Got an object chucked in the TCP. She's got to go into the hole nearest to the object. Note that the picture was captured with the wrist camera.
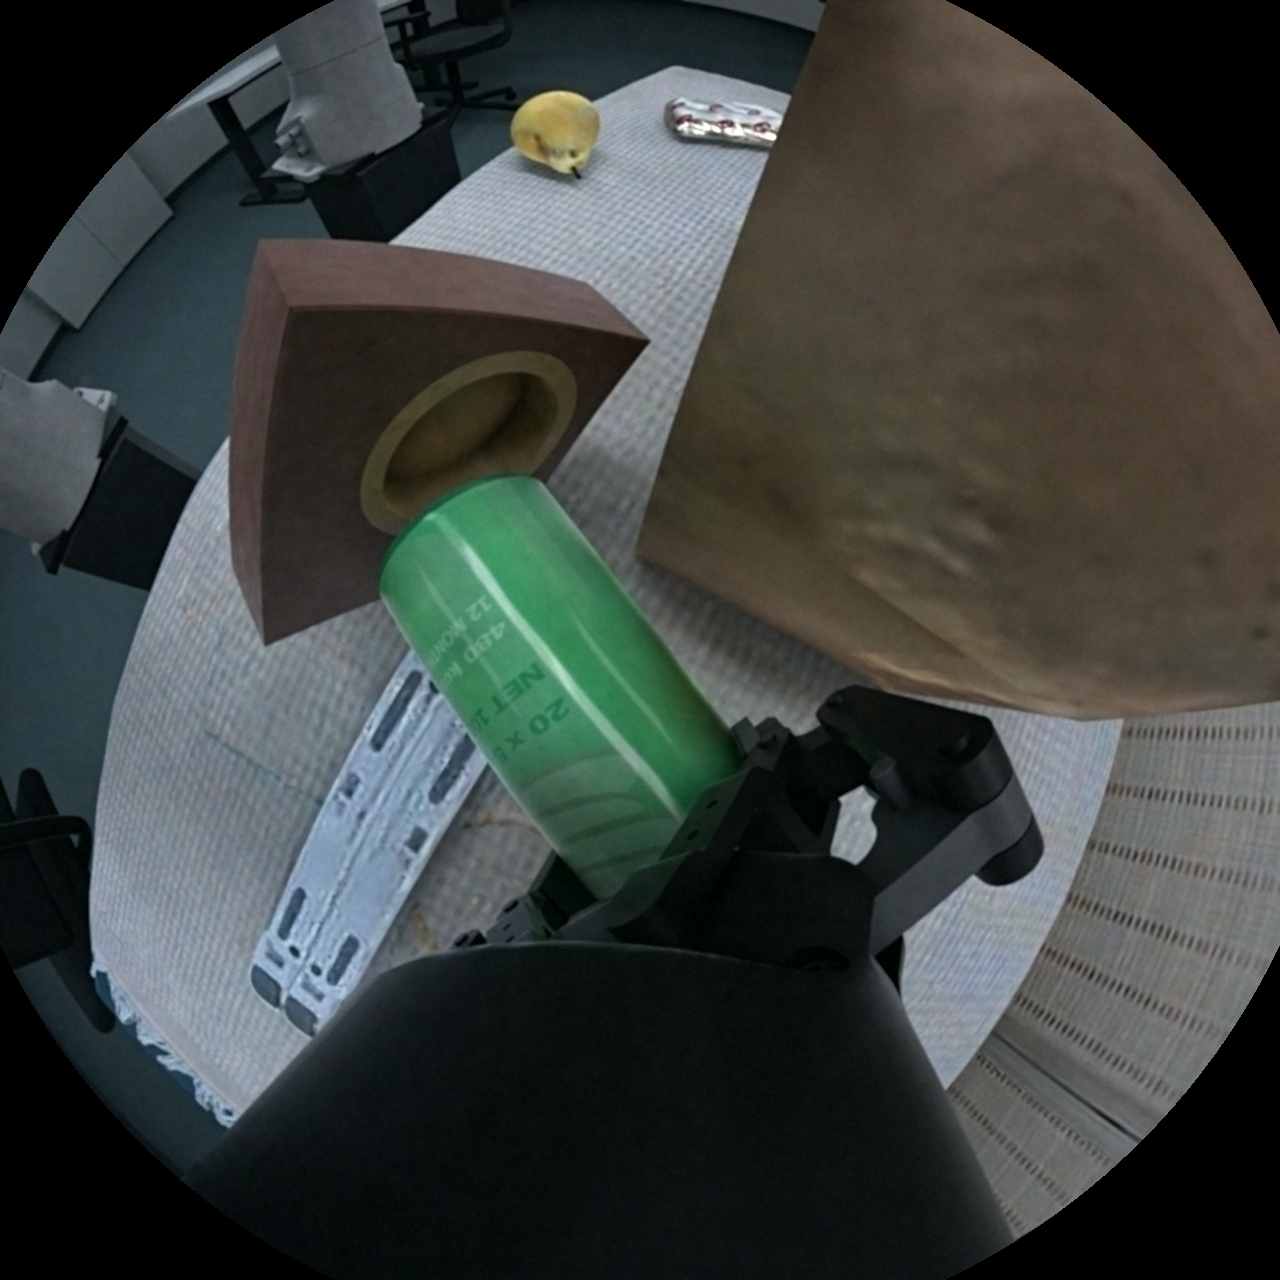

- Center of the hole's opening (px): [474, 452]
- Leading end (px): [461, 539]
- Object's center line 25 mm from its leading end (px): [499, 595]

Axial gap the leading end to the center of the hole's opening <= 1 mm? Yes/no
No
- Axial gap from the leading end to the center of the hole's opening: 1.9 cm
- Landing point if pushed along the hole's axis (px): [435, 500]

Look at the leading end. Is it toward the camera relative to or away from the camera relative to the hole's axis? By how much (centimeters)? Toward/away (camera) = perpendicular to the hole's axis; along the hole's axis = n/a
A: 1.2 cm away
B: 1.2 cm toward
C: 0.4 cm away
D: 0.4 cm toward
A

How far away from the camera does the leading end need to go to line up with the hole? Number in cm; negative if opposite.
-1.2

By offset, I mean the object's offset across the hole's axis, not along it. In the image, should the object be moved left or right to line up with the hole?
Right

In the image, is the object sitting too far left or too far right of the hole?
Left
